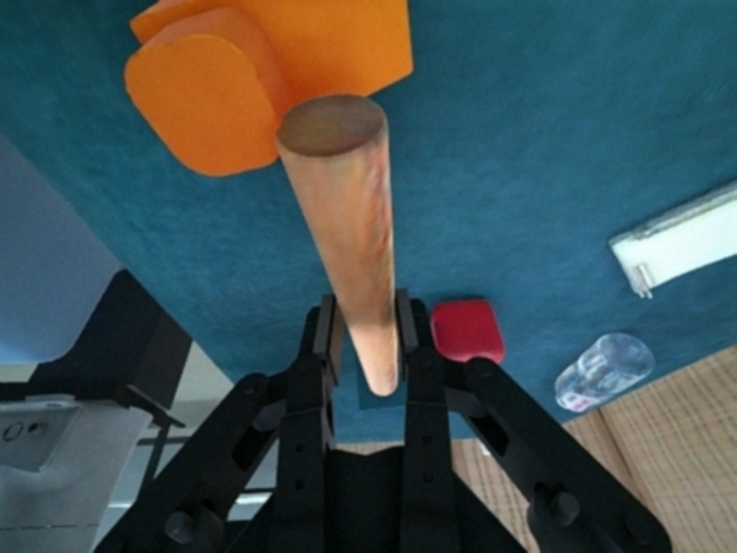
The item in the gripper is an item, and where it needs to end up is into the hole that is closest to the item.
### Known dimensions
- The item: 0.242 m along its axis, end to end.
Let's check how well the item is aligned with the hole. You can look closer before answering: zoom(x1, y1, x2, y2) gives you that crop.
zoom(310, 300, 460, 450)
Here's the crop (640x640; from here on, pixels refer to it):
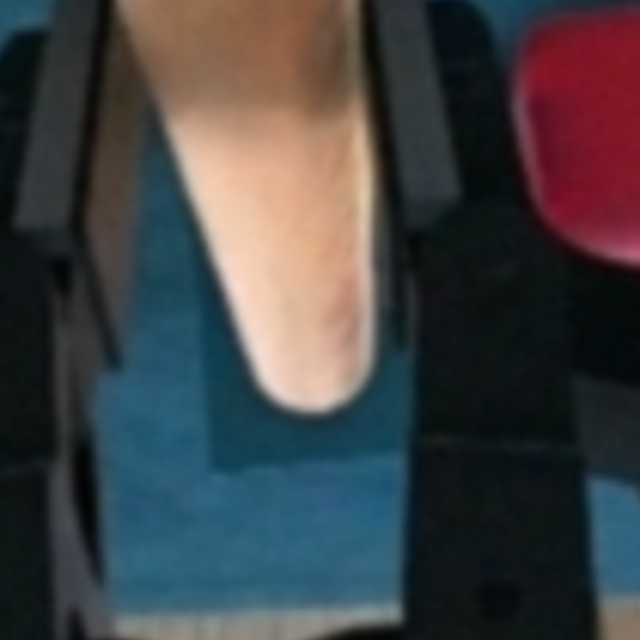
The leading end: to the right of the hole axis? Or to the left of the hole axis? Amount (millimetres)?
right, 0.8 mm
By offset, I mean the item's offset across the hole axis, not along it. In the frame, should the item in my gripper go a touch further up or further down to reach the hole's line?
up
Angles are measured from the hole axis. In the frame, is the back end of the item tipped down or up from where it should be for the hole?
up
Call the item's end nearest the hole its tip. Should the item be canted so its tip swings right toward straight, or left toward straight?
Left
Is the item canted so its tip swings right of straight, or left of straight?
Right
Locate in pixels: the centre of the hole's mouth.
(308, 336)
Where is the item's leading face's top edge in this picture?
(310, 283)
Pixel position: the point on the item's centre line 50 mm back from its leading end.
(297, 277)
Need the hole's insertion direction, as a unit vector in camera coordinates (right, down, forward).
[0.06, 0.38, 0.92]
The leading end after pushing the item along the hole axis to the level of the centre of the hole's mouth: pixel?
(312, 351)
